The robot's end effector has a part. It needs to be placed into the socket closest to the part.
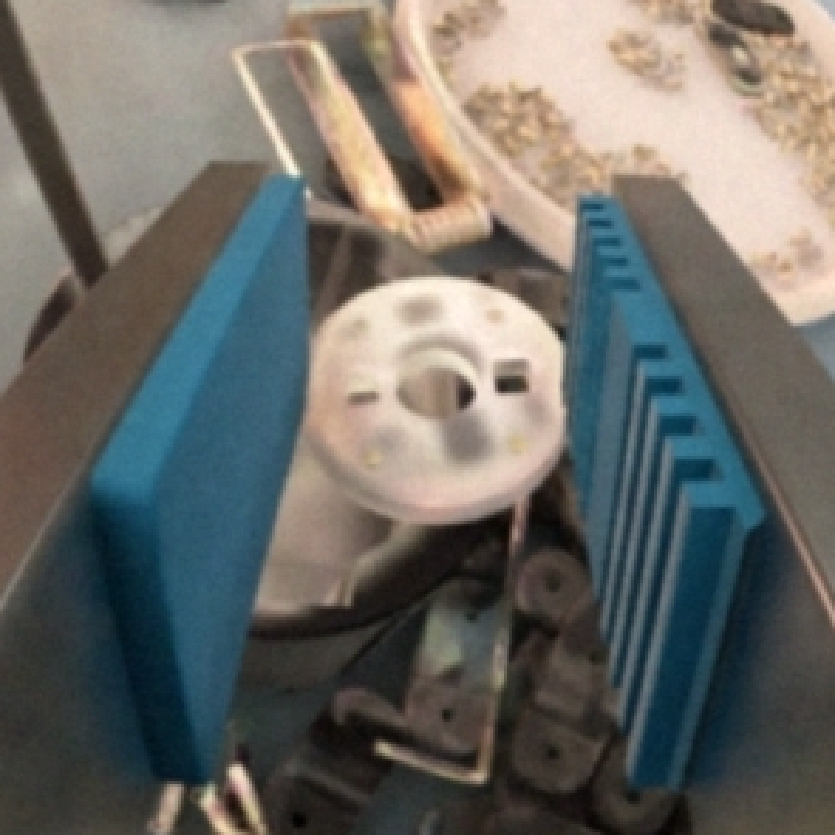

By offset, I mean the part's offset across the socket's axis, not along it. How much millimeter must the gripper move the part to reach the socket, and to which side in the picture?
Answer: 14.6 mm to the left

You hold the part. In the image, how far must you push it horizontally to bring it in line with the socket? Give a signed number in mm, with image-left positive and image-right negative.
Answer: +14.6 mm

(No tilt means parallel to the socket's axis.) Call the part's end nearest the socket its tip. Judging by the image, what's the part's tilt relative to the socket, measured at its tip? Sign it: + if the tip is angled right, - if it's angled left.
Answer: 16.0°

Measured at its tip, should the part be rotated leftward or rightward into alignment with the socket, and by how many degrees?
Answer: Leftward, 16.0°

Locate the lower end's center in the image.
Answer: (435, 399)

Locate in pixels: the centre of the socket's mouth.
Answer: (274, 387)

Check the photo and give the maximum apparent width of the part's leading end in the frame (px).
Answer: 274 px

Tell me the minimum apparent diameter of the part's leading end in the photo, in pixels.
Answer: 230 px

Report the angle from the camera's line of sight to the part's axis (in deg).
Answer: 32.3°

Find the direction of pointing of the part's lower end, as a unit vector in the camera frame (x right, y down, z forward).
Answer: [-0.04, 0.68, 0.74]

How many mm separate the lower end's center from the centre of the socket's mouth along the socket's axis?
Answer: 8.2 mm

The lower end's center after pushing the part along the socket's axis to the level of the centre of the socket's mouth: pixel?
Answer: (413, 435)
